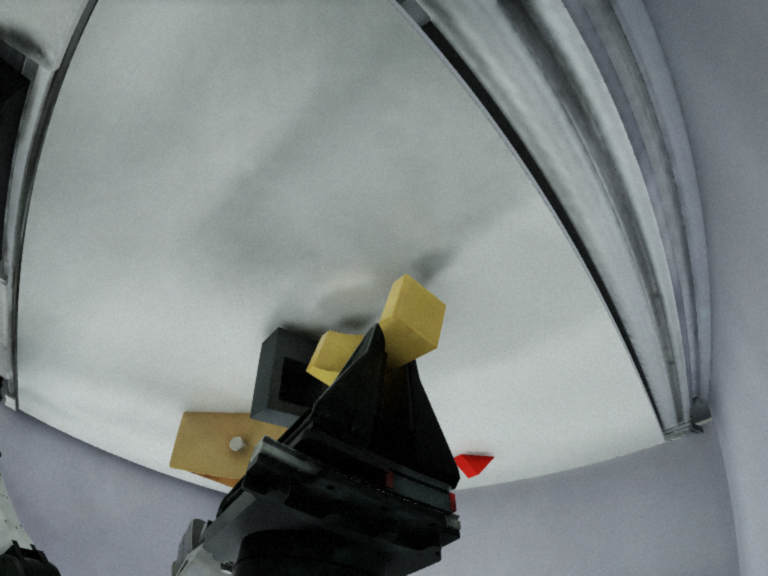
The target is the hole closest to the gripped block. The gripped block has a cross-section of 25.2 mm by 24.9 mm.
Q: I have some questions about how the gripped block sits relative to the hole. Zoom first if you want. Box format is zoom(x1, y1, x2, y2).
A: zoom(240, 270, 450, 480)
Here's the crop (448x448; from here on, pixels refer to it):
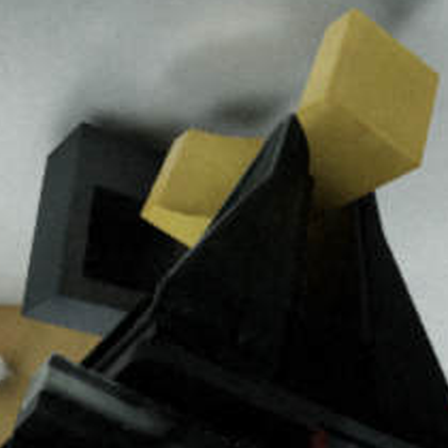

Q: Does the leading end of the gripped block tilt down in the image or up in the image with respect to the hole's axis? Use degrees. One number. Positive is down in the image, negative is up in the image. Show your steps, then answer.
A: Leading end at (195,202)
50 mm back along its center line: (311,132)
If it were straight, that would be at (313,126)
The difference has a component of 4.0 px down in the image
At about 4.61 px/mm, that's 4.0 / 4.61 = 0.9 mm
Its tail end leans asin(0.9 / 50) = 1° that way, so its leading end points up in the image
=> -1

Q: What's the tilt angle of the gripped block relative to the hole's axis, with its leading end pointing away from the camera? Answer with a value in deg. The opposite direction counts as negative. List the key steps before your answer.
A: If it were straight, the gripped block would be seen about 37° from end-on
It's seen about 35° from end-on
Its tail end leans 37 - 35 = 2° towards the camera, so its leading end points away from the camera
=> +2

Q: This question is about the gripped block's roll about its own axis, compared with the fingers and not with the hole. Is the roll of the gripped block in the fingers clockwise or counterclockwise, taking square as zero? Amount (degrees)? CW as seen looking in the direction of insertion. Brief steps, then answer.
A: Across its leading end, its midline runs from (156,176) to (233,226)
Square in the fingers, that would run from (156,178) to (234,225)
So it's rolled about 2° clockwise
=> Clockwise, 2°

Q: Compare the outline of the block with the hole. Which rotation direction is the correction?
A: Counterclockwise

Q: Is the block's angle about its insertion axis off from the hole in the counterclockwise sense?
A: No.

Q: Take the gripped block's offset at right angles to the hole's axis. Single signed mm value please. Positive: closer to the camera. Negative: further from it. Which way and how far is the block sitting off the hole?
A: -12.3

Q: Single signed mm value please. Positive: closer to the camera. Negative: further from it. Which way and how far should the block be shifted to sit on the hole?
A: 12.3

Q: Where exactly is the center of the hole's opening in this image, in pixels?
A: (132,242)

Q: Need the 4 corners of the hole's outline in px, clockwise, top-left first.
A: (94,184), (178,211), (171,300), (81,276)

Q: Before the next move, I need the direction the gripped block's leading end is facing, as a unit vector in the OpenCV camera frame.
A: [-0.59, 0.44, 0.67]

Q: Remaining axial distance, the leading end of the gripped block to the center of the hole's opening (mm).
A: 17.2 mm

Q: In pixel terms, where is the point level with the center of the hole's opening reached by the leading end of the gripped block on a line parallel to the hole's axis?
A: (164,222)

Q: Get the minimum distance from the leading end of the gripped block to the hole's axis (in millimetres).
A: 12.3 mm
